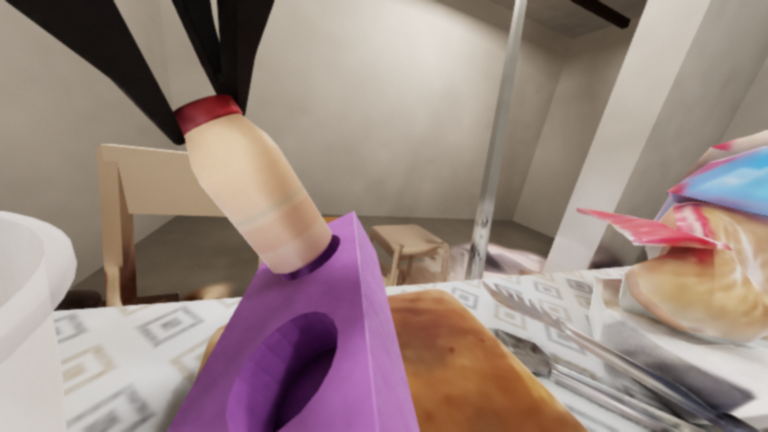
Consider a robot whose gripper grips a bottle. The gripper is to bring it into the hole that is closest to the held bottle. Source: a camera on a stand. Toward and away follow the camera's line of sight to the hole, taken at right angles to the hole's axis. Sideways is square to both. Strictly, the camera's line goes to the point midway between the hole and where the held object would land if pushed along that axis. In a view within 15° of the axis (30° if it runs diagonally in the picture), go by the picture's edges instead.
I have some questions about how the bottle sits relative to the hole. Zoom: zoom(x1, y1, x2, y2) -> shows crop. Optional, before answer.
zoom(120, 50, 400, 330)
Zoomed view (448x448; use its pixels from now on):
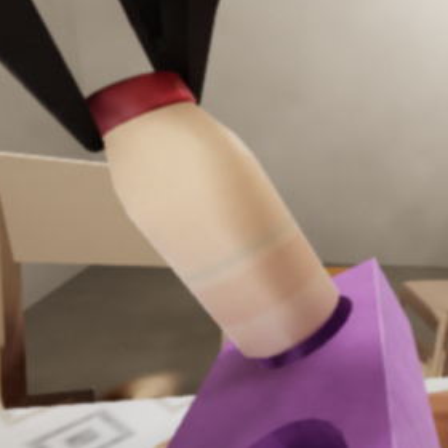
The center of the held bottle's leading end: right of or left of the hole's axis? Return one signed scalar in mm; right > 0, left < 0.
-1.7
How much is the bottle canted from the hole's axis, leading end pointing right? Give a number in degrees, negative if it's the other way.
0
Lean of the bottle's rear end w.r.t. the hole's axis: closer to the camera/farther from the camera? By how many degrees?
Farther, 1°
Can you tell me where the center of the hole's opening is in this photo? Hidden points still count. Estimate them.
(304, 328)
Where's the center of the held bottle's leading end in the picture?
(295, 324)
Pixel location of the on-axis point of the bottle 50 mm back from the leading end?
(203, 195)
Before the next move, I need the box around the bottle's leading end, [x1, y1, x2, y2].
[249, 293, 340, 360]
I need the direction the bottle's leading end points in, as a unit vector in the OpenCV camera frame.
[0.40, 0.82, 0.40]
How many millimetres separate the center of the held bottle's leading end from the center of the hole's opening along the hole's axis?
3.7 mm
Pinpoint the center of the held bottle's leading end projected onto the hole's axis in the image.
(299, 320)
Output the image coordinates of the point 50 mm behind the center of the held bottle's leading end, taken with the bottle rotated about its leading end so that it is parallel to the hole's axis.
(203, 195)
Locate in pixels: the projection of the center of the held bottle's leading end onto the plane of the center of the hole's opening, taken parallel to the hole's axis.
(301, 331)
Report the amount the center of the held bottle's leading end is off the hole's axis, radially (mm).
1.8 mm
